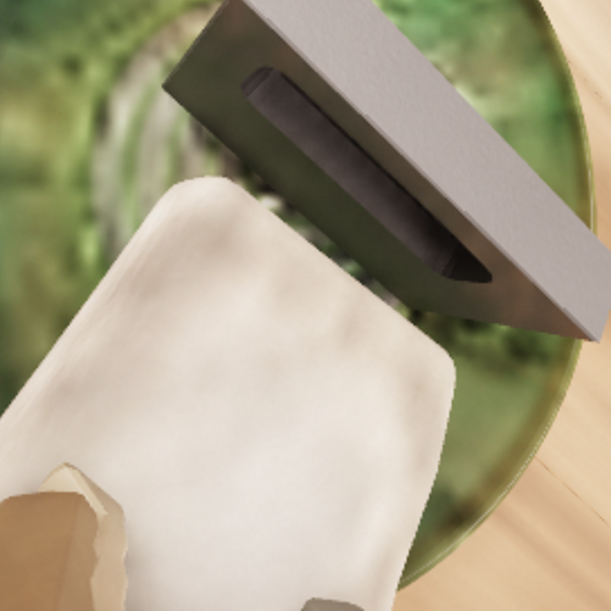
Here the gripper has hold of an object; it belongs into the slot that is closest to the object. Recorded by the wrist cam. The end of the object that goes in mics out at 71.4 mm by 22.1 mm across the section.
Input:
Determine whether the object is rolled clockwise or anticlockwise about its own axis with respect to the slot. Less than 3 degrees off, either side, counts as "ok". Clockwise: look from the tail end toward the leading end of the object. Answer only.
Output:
Clockwise
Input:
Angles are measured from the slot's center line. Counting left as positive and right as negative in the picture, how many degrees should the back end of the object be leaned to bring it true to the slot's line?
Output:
6°
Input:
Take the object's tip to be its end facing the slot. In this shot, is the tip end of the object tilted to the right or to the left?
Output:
It's tilted to the left.
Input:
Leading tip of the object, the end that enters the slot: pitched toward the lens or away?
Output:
Away
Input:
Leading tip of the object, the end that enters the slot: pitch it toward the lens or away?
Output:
Toward the lens
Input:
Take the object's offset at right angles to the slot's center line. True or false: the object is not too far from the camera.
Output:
True
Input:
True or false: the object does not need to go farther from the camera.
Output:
False
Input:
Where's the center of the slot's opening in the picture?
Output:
(368, 185)
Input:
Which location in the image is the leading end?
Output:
(333, 272)
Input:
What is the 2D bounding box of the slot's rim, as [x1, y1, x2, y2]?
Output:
[242, 67, 491, 283]
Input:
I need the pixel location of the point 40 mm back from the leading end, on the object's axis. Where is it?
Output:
(218, 506)
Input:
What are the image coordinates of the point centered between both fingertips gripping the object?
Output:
(164, 581)
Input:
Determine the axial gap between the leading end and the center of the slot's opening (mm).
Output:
21.8 mm
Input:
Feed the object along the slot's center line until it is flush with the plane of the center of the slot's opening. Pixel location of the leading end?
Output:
(388, 187)
